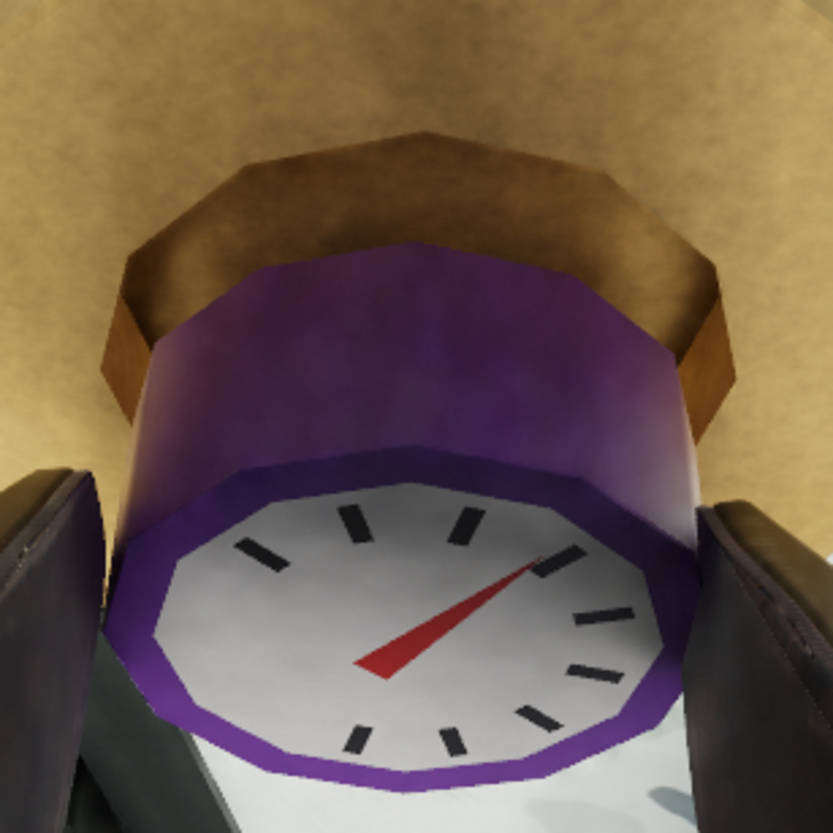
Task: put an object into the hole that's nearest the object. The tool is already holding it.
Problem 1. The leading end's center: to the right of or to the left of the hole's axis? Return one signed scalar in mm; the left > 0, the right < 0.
1
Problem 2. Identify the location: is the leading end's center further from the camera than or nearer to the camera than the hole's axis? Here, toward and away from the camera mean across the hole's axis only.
further
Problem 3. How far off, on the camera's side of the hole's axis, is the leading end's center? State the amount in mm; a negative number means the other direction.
-5
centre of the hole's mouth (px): (417, 374)
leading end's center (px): (411, 440)
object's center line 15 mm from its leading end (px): (408, 587)
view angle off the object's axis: 50 degrees
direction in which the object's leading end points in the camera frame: [0.03, -0.74, 0.68]
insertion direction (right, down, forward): [0.02, -0.73, 0.69]
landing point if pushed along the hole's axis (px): (411, 414)
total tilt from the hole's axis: 1 degree
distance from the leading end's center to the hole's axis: 5 mm
